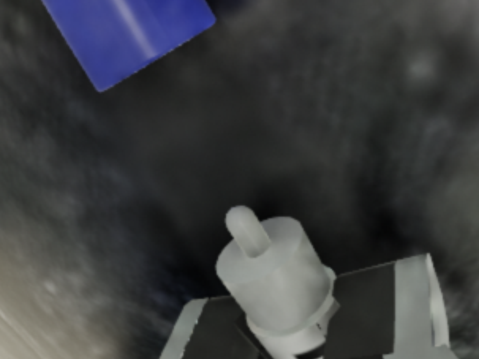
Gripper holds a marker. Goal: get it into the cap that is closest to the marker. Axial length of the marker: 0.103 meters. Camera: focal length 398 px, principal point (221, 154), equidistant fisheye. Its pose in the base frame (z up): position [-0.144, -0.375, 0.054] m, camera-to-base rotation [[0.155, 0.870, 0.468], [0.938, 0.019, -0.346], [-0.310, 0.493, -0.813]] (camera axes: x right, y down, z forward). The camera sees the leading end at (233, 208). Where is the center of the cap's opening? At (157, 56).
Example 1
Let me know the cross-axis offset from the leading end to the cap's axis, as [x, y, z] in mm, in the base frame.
[0.2, -0.5, -4.6]
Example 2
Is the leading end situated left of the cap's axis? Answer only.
yes
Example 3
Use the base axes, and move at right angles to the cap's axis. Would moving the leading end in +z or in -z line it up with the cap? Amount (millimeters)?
-z, 4.6 mm
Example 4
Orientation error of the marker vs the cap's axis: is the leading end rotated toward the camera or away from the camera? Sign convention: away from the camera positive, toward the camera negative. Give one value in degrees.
1.4
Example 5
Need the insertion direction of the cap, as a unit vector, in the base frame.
[-0.93, -0.37, 0.01]
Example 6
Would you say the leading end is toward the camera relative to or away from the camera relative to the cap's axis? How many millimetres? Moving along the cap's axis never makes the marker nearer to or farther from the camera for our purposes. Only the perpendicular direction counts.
Hard to tell from this view: somewhere between 12.0 mm toward and 14.0 mm away. I'd look again from closer, or from another side.
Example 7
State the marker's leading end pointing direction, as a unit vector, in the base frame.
[-0.92, -0.38, -0.01]
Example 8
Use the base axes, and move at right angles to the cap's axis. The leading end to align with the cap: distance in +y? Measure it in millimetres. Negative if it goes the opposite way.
-0.5
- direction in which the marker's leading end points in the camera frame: [-0.50, -0.82, -0.29]
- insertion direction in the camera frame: [-0.49, -0.81, -0.32]
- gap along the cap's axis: 22.1 mm
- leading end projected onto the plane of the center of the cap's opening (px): (144, 65)
